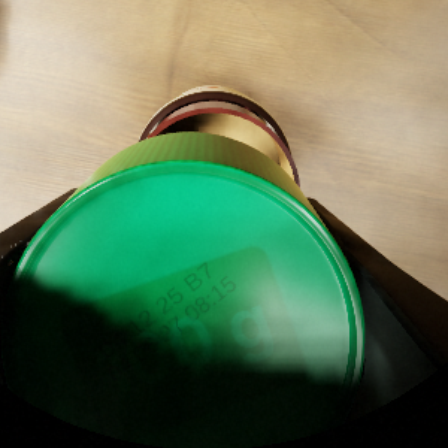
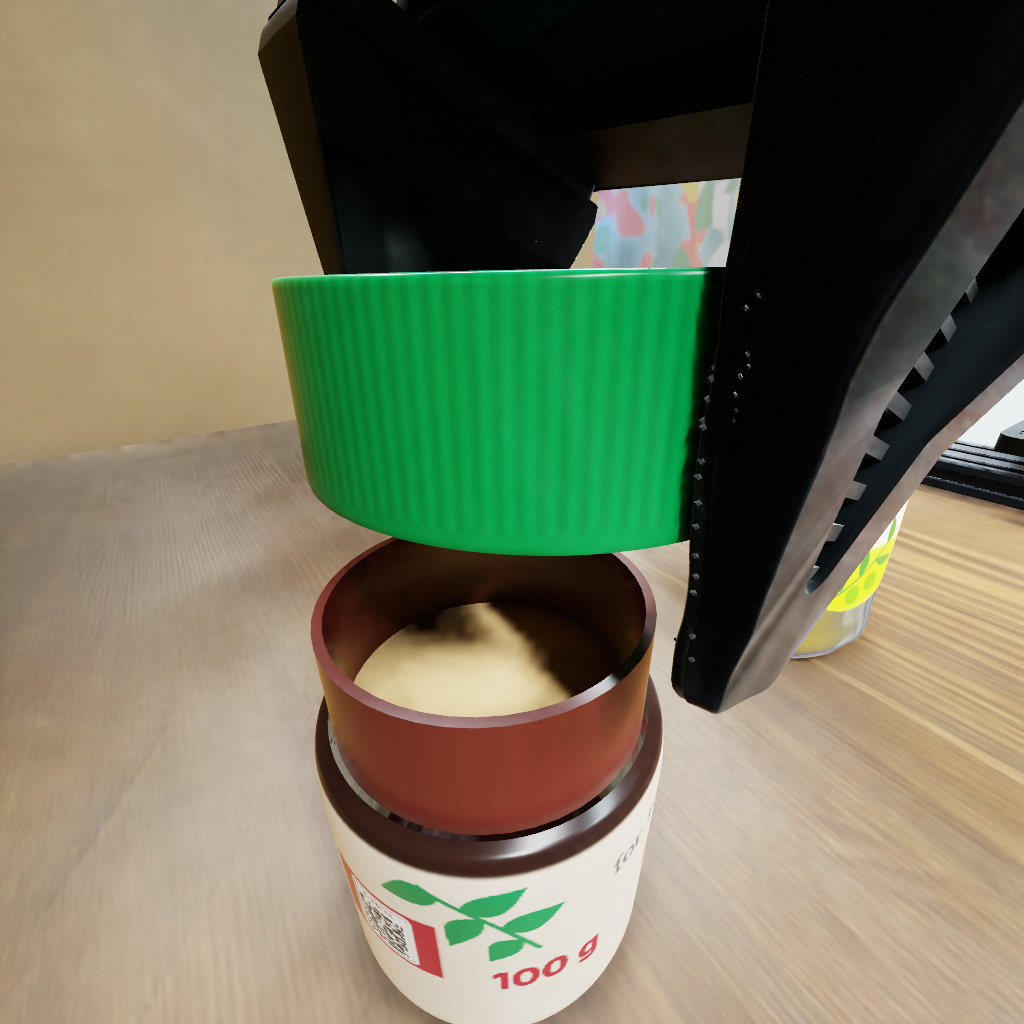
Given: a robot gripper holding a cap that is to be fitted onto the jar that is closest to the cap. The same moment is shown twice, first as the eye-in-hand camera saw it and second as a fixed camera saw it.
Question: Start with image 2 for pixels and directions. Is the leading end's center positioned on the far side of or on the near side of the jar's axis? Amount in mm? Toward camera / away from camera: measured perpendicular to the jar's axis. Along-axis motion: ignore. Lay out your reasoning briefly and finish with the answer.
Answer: Image 2: leading end at (539, 446), jar at (485, 590)
Image 1: leading end at (190, 263), jar at (213, 195)
Let g be the gap along the axis, d the offset away from image 2's camera, and s the offset to the right in image 2
s ≈ 9.3 mm
In image 2 it looks 21.6 mm out along the axis: 0.82 g + 0.57 d - 0.04 s = 21.6
In image 1 it looks -6.2 mm across the axis (right is positive): 0.72 d - 0.69 s = -6.2
Solving: g = 26.6 mm, d = 0.3 mm
Answer: 0.3 mm to the far side

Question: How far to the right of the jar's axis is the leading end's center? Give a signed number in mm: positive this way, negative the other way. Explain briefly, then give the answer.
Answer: Leading end at (539, 446), jar at (485, 590)
Gap along the axis ≈ 26.5 mm
Pushed straight on, it lands at (537, 588)
Its miss has a component of 52.0 px right
Scale that way ≈ 5.58 px/mm
Offset = 52.0 / 5.58 = 9.3 mm
Answer: 9.3

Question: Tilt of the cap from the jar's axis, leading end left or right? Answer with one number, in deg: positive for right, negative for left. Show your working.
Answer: Leading end at (539, 446)
20 mm back along its center line: (540, 307)
If it were straight, that would be at (540, 307)
The difference has a component of 0.0 px left
At about 7.23 px/mm, that's 0.0 / 7.23 = 0.0 mm
Its rear end leans asin(0.0 / 20) = 0° that way
Answer: 0

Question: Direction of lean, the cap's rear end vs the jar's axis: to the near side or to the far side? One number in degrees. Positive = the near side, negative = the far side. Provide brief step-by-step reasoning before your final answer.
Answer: If it were straight, the cap would be seen about 72° from end-on
It's seen about 72° from end-on
Its rear end leans 72 - 72 = 0°
Answer: 0
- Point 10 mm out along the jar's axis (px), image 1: (213, 207)
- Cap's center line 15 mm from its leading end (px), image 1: (186, 306)
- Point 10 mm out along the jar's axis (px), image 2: (483, 541)
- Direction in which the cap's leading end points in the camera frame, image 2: [0.02, 0.90, 0.43]
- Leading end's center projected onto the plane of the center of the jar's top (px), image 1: (195, 215)
